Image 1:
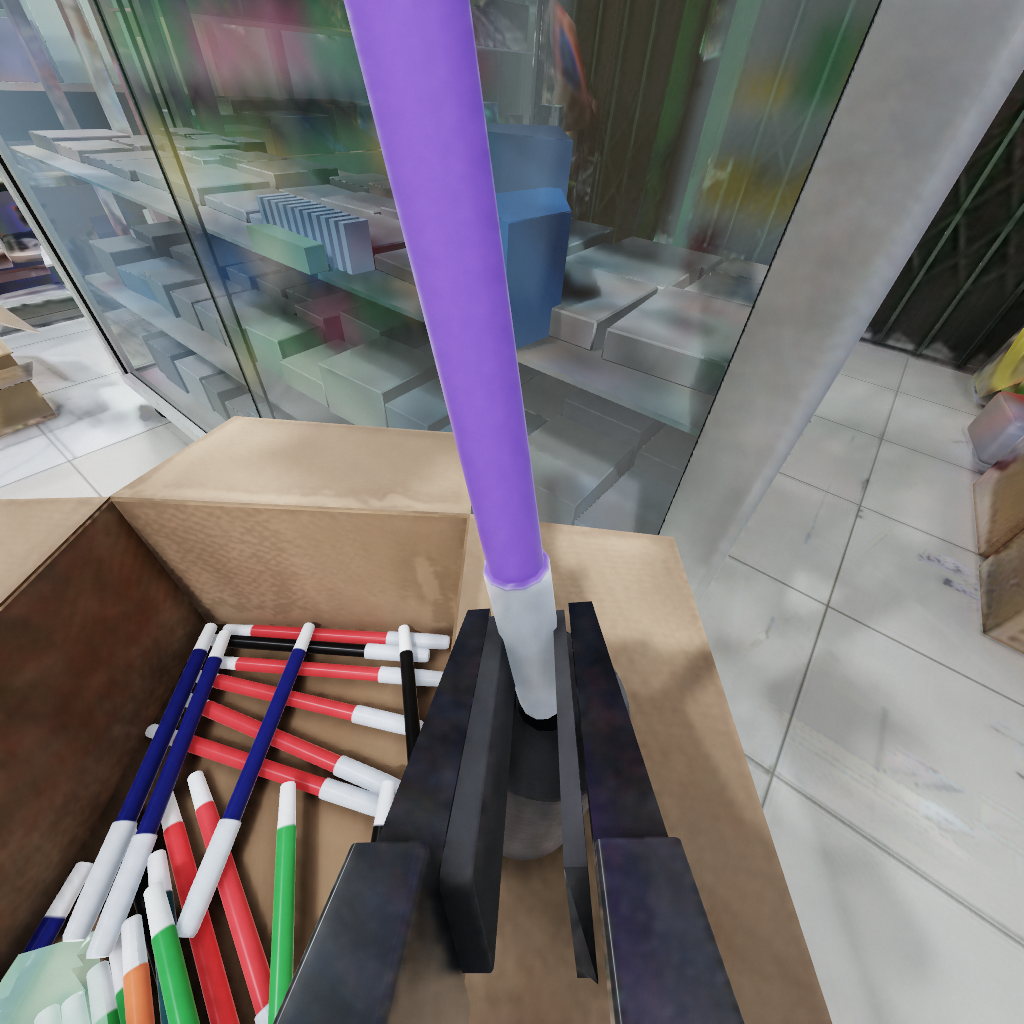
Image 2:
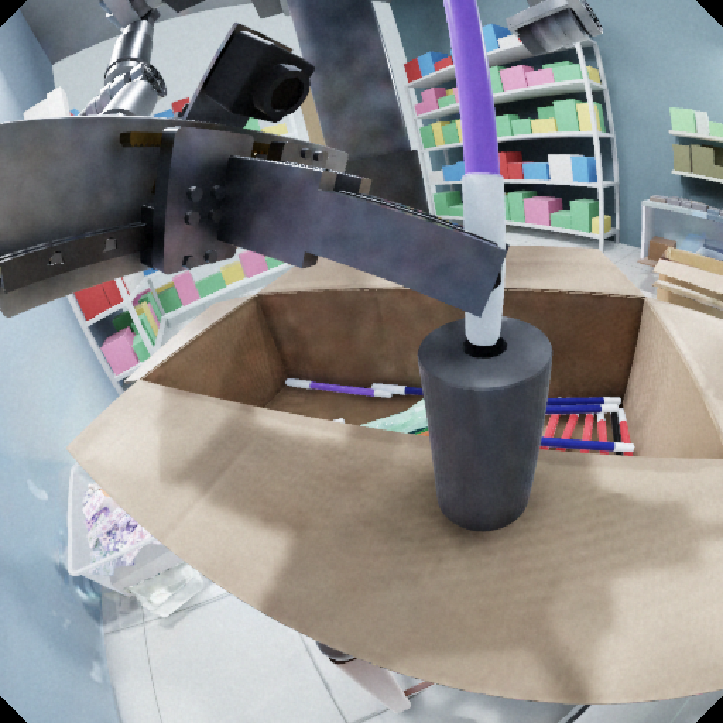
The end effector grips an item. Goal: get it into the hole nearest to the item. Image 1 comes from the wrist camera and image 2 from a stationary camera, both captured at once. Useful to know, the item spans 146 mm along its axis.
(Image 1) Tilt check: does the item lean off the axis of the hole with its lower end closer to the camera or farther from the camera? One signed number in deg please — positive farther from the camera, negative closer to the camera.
-1

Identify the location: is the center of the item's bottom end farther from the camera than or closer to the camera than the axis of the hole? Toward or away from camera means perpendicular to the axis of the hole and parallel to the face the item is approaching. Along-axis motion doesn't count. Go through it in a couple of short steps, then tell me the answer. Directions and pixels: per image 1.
Image 1: lower end at [542, 701], hole at [544, 701]
Image 2: lower end at [482, 340], hole at [484, 345]
Let g be the gap along the axis, d the offset away from image 1's camera, and s the offset to the right in image 1
s ≈ -0.4 mm
In image 1 it looks -0.2 mm out along the axis: 0.4 g + 0.92 d = -0.2
In image 2 it looks 1.3 mm out along the axis: 0.86 g - 0.21 d - 0.47 s = 1.3
Solving: g = 1.1 mm, d = -0.7 mm
Answer: closer

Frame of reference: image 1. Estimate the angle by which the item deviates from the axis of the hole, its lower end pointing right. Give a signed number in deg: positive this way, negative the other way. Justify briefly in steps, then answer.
Lower end at [542, 701]
50 mm back along its center line: [505, 510]
If it were straight, that would be at [584, 530]
The difference has a component of 82.1 px left
At about 8.0 px/mm, that's 82.1 / 8.0 = 10.3 mm
Its upper end leans asin(10.3 / 50) = 12° that way, so its lower end points right
Answer: +12

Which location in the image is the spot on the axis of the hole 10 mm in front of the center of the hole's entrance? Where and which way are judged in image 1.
[550, 678]

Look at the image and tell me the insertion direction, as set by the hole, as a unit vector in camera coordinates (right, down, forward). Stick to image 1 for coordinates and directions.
[-0.05, 0.71, 0.70]

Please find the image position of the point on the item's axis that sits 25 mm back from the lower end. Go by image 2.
[484, 239]

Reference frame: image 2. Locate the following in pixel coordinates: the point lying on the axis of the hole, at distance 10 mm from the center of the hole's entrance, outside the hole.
[482, 309]

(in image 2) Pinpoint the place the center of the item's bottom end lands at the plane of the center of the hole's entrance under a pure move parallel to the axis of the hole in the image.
[482, 344]

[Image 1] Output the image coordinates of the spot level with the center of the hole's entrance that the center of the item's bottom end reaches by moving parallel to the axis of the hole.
[541, 704]
